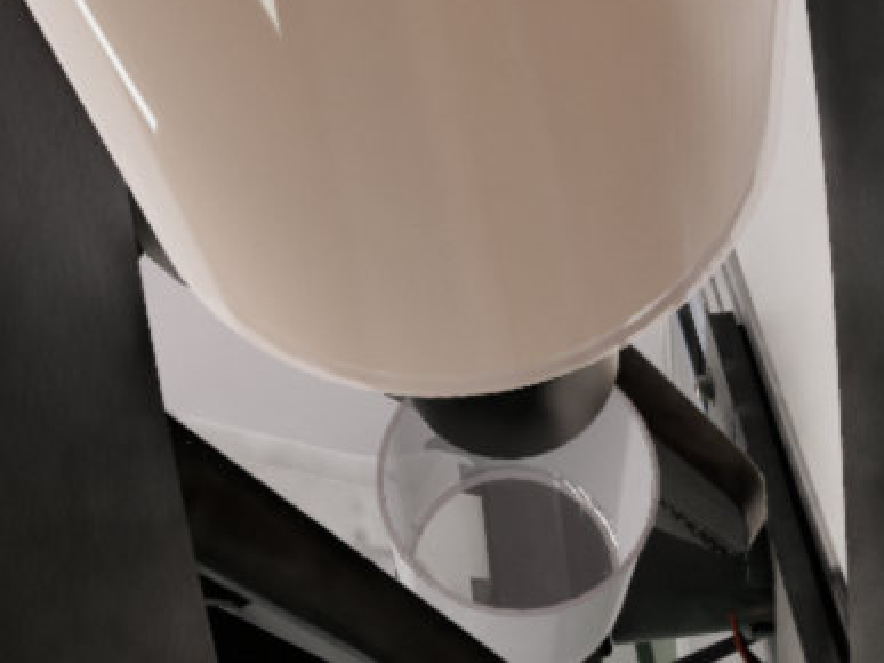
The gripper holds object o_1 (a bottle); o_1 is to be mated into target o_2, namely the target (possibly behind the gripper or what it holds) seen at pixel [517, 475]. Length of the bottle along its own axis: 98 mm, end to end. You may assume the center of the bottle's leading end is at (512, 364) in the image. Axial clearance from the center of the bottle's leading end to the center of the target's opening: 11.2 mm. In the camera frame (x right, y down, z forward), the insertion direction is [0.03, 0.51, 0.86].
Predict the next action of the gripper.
Tilt the bottle's rear end 6° to the right, pivoting on its leading end. Move the bottle 5 mm toward the viewer. Then push it straight in.
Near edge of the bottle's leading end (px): (507, 466)
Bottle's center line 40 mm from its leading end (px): (451, 90)
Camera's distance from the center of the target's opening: 14.9 cm
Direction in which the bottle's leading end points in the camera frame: [0.13, 0.50, 0.86]
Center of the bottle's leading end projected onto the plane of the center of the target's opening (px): (509, 420)
